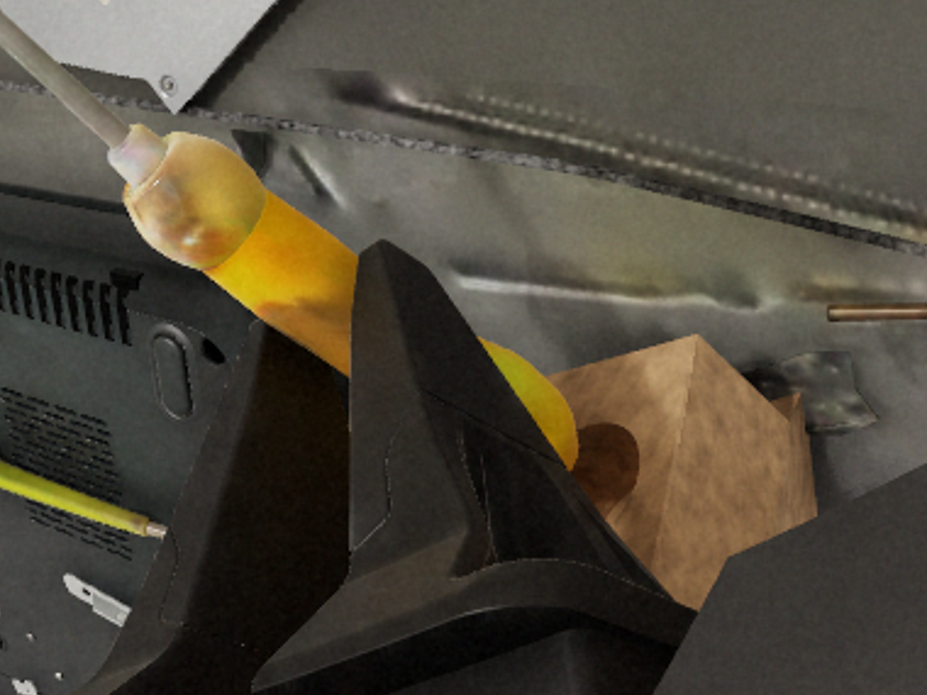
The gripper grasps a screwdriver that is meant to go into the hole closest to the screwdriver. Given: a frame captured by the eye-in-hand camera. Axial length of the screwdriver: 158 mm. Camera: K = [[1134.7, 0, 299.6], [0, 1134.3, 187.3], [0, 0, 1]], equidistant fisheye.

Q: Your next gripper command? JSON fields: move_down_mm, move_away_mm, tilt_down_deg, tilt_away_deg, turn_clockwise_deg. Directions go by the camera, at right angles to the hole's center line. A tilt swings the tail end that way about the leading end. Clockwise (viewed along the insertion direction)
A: {"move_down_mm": 0.0, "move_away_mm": -6.8, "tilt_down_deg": 1, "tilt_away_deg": 0, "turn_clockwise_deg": 0}
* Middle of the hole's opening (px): (579, 484)
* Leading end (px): (550, 463)
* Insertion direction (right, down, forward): [0.73, 0.58, 0.35]
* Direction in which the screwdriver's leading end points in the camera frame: [0.73, 0.59, 0.35]
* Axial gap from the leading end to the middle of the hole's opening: 2.0 mm
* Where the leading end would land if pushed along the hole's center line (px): (557, 468)
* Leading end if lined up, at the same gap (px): (572, 479)
